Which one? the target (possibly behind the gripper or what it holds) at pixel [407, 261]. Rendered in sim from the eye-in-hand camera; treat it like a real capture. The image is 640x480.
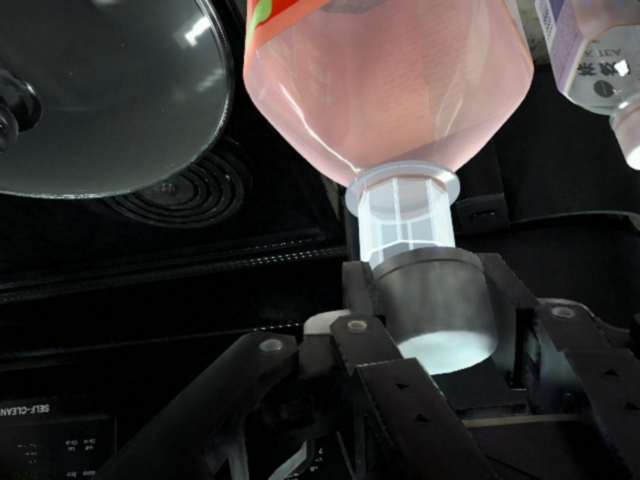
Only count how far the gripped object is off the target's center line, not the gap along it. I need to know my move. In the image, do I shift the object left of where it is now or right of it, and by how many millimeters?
Left of it, 4.1 mm
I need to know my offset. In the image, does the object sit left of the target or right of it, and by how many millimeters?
Right of it, 4.1 mm
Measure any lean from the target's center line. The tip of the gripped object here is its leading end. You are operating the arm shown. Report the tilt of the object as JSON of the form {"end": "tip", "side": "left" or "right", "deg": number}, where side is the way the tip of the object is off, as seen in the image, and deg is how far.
{"end": "tip", "side": "left", "deg": 3.7}
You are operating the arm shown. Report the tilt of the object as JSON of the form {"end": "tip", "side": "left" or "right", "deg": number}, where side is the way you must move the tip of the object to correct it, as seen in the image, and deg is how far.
{"end": "tip", "side": "right", "deg": 3.7}
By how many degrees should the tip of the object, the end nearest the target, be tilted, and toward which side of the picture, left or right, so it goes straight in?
3.7° to the right
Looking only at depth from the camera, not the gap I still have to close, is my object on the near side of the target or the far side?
It's on the far side.
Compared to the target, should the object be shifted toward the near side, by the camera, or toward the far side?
Toward the near side, 1.4 mm.
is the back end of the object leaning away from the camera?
no
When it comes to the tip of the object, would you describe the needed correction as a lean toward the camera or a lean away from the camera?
Toward
